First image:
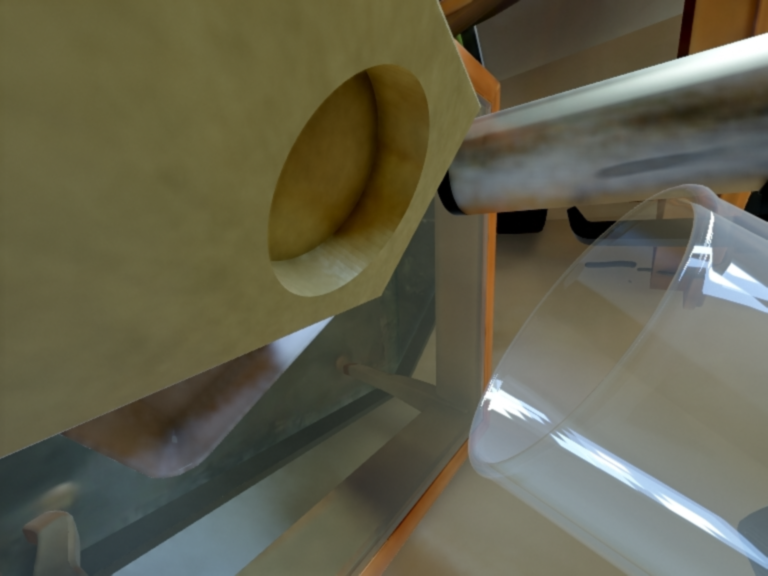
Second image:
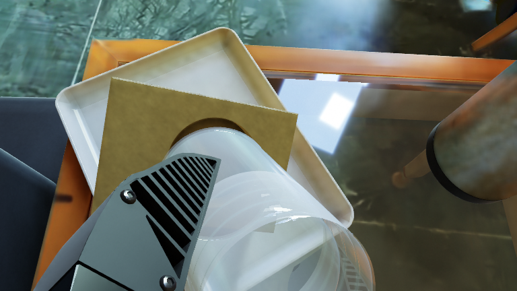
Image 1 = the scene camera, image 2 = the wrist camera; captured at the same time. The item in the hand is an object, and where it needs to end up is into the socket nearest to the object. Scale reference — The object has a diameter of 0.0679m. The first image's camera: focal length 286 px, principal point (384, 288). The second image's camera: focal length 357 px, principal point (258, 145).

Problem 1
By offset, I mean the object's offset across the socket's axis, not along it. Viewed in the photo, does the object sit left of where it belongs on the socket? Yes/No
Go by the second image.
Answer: Yes
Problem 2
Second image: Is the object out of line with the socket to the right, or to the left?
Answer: left
